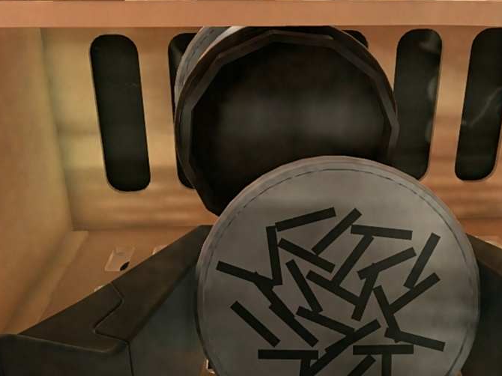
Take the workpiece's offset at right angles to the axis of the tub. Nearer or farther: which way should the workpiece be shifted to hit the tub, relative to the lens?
Nearer
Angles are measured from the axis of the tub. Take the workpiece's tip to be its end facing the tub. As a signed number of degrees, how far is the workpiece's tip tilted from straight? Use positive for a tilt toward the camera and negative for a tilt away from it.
-19°
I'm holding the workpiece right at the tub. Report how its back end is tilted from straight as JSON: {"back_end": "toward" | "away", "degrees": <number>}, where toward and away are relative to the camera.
{"back_end": "toward", "degrees": 19}
